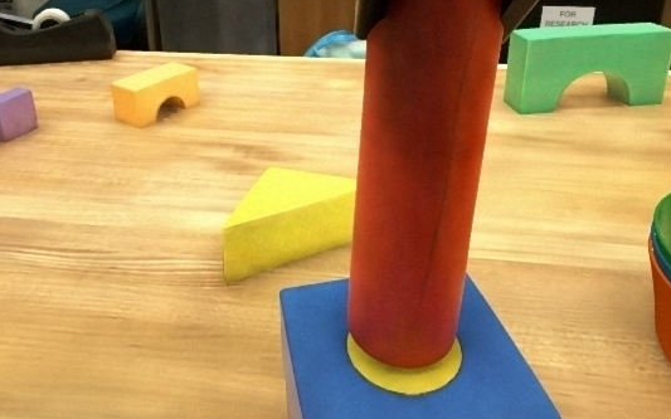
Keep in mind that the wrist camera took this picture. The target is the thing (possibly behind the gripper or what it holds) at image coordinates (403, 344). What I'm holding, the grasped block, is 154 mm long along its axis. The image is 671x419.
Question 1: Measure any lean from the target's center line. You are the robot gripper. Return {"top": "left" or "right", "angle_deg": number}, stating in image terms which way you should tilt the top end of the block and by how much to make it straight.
{"top": "left", "angle_deg": 3}
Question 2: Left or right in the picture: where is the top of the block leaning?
Right
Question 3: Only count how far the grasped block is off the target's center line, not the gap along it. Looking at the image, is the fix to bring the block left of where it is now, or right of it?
The fix is to bring it right.
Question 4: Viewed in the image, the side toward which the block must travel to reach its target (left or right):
Right
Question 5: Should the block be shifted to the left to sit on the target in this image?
No
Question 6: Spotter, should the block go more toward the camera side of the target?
Yes
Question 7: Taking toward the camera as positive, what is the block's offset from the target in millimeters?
-6.0 mm
